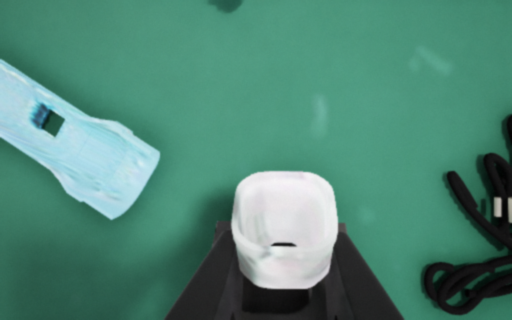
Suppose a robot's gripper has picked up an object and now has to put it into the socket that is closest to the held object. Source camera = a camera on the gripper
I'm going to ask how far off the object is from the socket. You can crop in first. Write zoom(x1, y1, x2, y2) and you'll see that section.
zoom(140, 110, 350, 320)
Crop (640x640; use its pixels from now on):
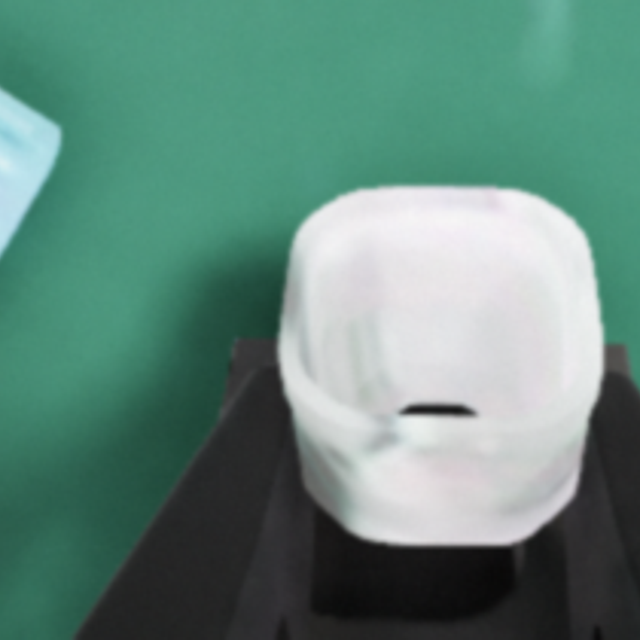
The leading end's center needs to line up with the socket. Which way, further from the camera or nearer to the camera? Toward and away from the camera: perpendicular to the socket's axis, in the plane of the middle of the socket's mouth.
Further
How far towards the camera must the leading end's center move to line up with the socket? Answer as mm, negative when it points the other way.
-2.8
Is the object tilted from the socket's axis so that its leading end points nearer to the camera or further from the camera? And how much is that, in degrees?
Further, 8 degrees
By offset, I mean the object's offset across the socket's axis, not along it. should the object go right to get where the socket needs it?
no
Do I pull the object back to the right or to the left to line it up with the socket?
left
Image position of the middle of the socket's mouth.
(395, 504)
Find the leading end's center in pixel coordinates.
(438, 442)
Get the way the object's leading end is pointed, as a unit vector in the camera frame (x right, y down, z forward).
[0.05, 0.73, 0.68]
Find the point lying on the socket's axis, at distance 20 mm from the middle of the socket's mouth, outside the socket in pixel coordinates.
(391, 324)
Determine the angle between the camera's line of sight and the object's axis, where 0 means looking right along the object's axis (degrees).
33 degrees
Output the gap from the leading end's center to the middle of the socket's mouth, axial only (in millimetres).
10.9 mm
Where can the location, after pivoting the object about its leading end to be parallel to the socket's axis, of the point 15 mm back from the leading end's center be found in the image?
(440, 289)
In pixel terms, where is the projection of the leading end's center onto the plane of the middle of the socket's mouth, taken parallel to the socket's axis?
(437, 535)
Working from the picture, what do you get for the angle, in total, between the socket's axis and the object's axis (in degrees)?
8 degrees
